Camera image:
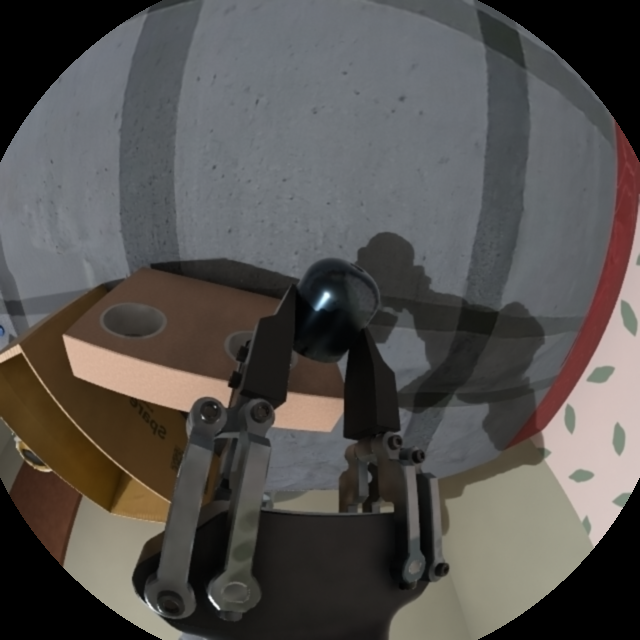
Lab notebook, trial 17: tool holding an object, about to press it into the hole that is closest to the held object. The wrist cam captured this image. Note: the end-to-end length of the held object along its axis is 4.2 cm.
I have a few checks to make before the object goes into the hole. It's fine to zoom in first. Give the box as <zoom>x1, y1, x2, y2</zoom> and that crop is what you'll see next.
<zoom>90, 190, 390, 490</zoom>
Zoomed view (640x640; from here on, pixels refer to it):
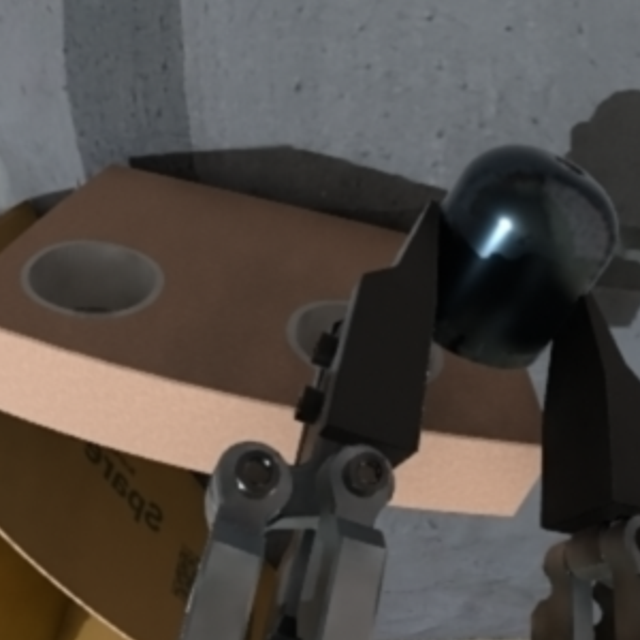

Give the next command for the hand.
Tilt the object's back end 10° to the left, pivoting on its leading end. Shift the object 22.2 mm to the left and 8.0 mm away from the viewer. Then slide it straight in.

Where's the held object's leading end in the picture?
(469, 317)

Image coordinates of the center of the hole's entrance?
(366, 341)

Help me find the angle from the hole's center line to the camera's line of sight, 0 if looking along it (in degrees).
54

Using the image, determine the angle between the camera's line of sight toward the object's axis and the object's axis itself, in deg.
60

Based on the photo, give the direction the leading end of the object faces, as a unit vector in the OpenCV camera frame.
[-0.50, 0.76, 0.43]

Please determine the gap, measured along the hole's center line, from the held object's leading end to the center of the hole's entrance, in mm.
21.7

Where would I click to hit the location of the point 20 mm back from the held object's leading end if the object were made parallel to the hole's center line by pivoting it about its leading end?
(500, 242)

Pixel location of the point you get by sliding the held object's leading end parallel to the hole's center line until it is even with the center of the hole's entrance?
(442, 386)
